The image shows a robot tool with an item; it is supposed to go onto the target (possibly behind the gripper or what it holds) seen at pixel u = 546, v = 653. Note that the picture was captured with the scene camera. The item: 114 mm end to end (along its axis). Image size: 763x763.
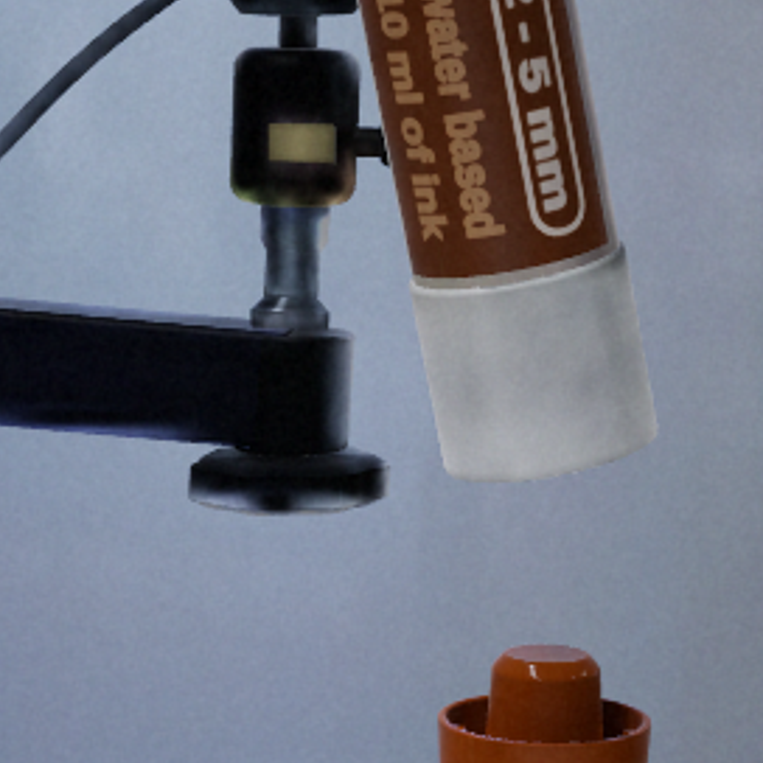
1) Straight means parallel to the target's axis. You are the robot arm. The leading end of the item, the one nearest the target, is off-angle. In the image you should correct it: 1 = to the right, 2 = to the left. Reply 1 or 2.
2
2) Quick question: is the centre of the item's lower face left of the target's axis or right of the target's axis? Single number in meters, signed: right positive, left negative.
0.0000
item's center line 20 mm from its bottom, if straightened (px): [558, 209]
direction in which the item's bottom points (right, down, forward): [0.17, 0.94, 0.30]
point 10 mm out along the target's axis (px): [549, 535]
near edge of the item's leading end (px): [553, 478]
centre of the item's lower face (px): [551, 451]
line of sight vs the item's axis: 76°
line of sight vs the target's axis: 77°
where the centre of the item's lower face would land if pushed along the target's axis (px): [546, 652]
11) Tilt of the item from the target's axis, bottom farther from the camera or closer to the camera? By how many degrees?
5° farther
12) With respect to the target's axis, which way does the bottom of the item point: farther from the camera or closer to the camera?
farther
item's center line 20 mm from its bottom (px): [507, 216]
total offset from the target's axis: 0.0003 m
